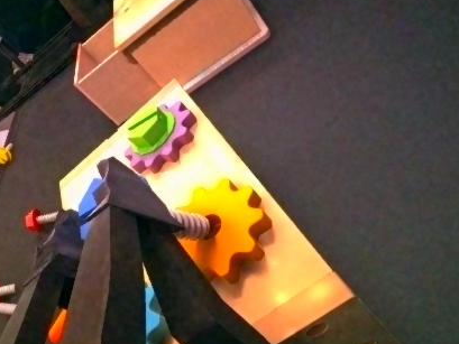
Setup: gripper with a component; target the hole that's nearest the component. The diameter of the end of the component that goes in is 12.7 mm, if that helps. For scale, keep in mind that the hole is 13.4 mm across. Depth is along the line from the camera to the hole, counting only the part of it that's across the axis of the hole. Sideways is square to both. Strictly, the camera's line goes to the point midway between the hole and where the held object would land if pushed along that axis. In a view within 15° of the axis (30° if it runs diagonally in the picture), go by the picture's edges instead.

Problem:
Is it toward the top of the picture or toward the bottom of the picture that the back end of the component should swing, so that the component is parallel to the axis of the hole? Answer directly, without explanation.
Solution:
up
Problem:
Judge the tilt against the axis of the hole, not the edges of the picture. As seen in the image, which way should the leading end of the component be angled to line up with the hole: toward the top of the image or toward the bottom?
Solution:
bottom
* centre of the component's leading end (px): [201, 227]
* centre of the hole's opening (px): [208, 226]
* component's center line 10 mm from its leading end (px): [186, 224]
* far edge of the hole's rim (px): [200, 219]
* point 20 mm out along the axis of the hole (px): [184, 205]
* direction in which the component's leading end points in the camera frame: [0.75, 0.17, 0.64]
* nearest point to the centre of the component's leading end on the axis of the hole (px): [204, 222]
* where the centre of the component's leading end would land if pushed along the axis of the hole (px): [205, 231]
